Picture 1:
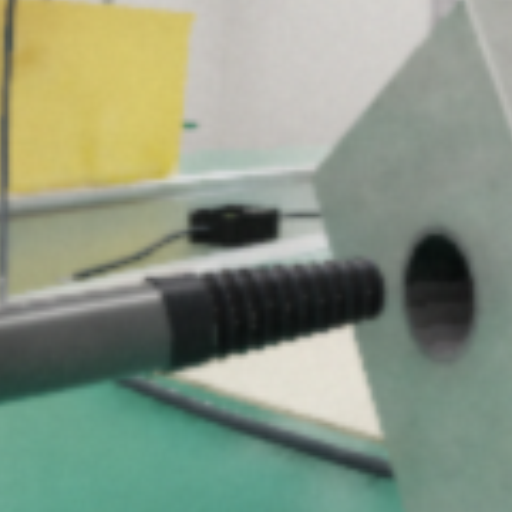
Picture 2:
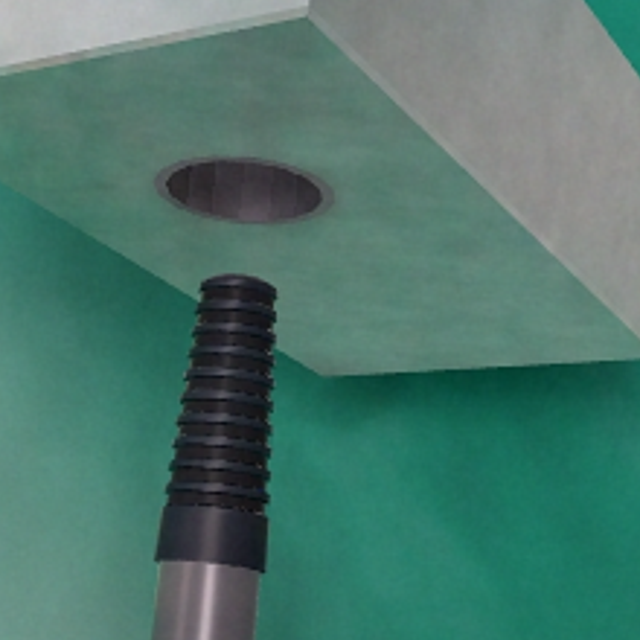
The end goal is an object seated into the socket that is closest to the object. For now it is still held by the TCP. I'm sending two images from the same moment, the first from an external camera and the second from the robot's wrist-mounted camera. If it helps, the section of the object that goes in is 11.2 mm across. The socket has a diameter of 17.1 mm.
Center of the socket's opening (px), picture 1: [438, 294]
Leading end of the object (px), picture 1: [374, 287]
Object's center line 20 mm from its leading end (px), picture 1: [237, 311]
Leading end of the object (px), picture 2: [239, 280]
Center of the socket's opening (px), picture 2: [244, 192]
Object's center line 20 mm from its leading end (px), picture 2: [220, 463]
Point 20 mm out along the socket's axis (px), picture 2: [225, 366]
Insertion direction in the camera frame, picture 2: [0.12, -0.97, 0.22]
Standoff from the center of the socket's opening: 11 mm
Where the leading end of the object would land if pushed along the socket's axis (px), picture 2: [249, 185]
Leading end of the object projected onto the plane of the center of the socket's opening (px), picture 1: [440, 281]
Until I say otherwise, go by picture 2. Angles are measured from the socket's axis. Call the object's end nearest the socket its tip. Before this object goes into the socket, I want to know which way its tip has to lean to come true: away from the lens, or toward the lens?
Away from the lens
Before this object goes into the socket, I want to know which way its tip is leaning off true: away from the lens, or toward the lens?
Toward the lens
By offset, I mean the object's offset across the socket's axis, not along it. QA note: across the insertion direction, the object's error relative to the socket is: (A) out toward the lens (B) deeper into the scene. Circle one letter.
A
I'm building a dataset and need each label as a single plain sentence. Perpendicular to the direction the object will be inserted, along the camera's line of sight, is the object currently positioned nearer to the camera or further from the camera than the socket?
It is positioned nearer to the camera.
